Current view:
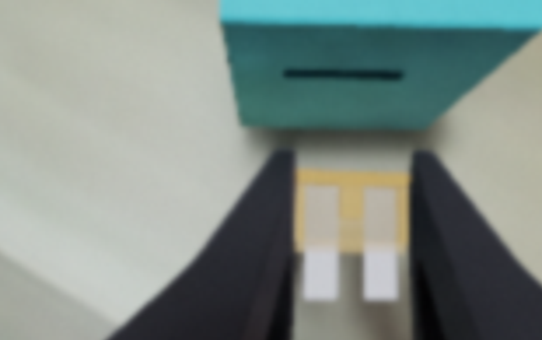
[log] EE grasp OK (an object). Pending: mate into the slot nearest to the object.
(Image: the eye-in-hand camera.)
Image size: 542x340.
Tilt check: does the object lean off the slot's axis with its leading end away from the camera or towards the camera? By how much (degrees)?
towards, 1 deg

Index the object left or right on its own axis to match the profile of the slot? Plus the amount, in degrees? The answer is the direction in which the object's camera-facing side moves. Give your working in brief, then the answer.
Across its leading end, its midline runs from [291, 170] to [408, 174]
Matched to the slot, that would run from [290, 171] to [411, 173]
So it's rolled about 9° right
Answer: left, 9 deg

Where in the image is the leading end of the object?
[351, 172]

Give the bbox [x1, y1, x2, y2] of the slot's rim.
[283, 69, 407, 79]

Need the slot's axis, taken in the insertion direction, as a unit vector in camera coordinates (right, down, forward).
[0.00, -0.95, 0.30]

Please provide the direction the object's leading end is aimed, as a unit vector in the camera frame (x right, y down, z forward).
[0.01, -0.96, 0.29]

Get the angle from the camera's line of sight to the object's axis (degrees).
84 deg

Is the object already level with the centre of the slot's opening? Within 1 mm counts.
no

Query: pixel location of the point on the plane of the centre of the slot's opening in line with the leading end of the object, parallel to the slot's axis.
[350, 74]
